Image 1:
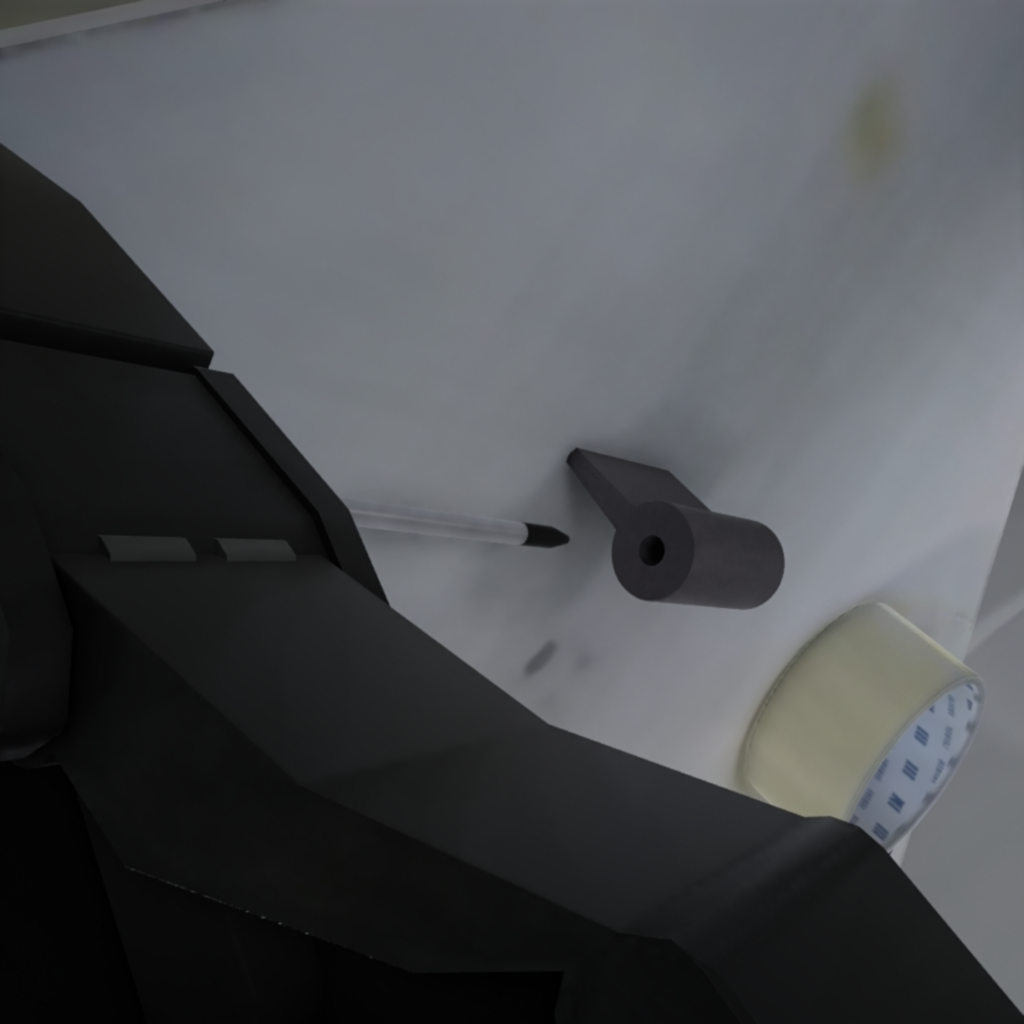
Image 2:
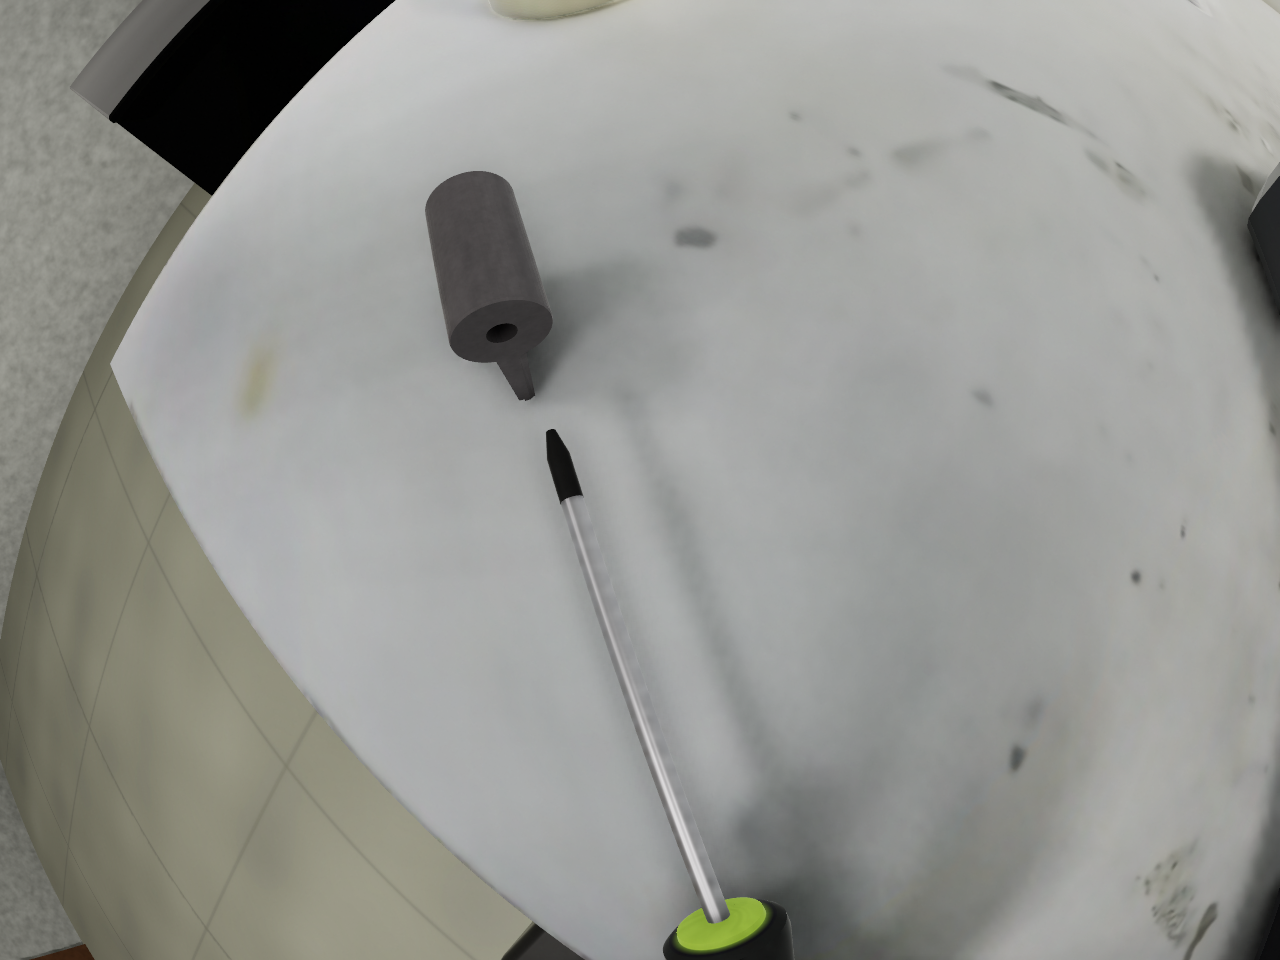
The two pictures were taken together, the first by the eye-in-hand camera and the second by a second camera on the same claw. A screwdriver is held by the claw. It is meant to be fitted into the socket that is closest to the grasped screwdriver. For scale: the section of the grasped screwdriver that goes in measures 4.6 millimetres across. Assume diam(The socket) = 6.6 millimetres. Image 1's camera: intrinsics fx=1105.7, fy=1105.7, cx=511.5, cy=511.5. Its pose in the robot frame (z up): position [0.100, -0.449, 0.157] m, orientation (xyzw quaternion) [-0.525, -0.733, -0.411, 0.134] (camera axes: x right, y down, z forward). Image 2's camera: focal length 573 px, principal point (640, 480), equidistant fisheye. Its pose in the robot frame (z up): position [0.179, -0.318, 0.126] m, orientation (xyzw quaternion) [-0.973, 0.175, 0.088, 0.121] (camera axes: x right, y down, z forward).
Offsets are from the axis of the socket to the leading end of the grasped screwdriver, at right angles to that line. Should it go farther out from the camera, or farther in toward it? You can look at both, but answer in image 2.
Farther in toward the camera, 4.6 mm.
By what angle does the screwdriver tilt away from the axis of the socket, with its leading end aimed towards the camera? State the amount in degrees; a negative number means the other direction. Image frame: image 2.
-1
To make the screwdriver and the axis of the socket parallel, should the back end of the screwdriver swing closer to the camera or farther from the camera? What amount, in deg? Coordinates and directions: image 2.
farther, 1°
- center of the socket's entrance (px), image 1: (651, 550)
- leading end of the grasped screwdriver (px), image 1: (567, 539)
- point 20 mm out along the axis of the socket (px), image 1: (595, 542)
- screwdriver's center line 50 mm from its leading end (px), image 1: (384, 515)
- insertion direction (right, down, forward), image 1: [0.66, 0.11, 0.74]
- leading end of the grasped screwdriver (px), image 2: (550, 429)
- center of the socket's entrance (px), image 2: (501, 333)
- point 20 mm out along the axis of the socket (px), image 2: (525, 419)
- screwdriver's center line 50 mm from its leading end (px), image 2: (632, 683)
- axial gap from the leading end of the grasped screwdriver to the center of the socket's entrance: 21.4 mm
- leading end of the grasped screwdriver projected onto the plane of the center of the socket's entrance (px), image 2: (523, 339)
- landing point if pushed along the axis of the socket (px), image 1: (628, 548)
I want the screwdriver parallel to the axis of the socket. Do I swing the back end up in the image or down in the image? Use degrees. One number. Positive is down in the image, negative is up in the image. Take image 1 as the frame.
-1
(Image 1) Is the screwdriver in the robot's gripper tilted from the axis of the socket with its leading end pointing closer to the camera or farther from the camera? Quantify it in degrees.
farther, 1°
